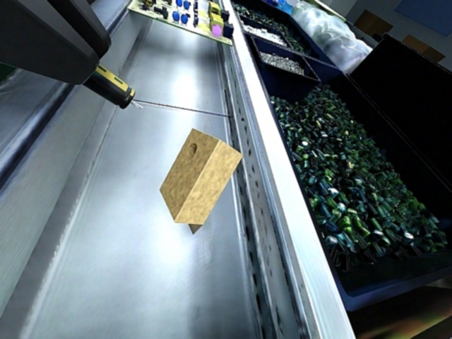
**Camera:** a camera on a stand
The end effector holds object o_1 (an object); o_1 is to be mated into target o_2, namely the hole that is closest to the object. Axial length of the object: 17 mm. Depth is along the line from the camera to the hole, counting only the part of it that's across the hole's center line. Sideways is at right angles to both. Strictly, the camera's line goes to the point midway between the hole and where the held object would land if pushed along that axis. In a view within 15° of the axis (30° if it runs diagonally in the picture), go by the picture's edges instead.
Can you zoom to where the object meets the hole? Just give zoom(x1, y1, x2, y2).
zoom(80, 30, 310, 260)
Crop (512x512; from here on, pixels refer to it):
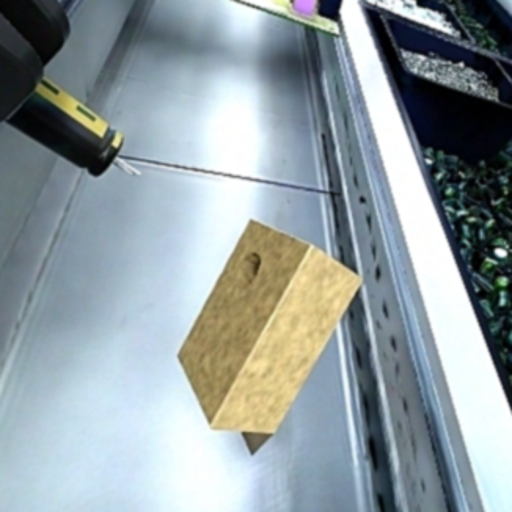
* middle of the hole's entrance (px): (247, 270)
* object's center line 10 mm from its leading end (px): (69, 129)
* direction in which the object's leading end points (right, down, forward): [0.57, 0.36, 0.74]
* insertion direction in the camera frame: [0.65, 0.32, 0.69]
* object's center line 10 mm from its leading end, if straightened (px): (66, 134)
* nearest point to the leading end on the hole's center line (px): (116, 205)
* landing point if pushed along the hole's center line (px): (269, 251)

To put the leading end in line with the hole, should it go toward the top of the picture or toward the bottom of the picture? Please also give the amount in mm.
6.7 mm down

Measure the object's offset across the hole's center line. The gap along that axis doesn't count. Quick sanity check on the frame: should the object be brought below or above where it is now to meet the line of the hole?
Below

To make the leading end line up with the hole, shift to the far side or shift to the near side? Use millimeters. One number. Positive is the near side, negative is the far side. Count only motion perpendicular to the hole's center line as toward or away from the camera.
-5.5

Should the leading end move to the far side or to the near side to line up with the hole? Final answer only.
far side
